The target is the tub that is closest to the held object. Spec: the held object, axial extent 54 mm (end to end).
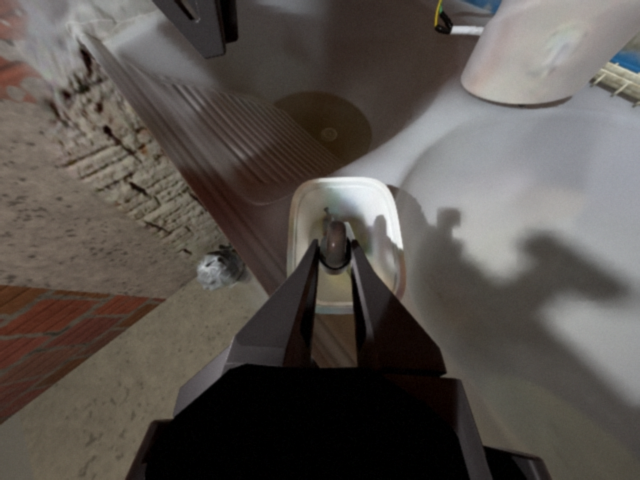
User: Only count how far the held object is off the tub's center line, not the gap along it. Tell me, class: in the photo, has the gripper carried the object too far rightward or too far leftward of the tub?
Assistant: It has carried it too far leftward.

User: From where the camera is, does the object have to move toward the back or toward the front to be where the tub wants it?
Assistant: back

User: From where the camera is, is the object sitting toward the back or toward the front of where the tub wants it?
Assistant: front
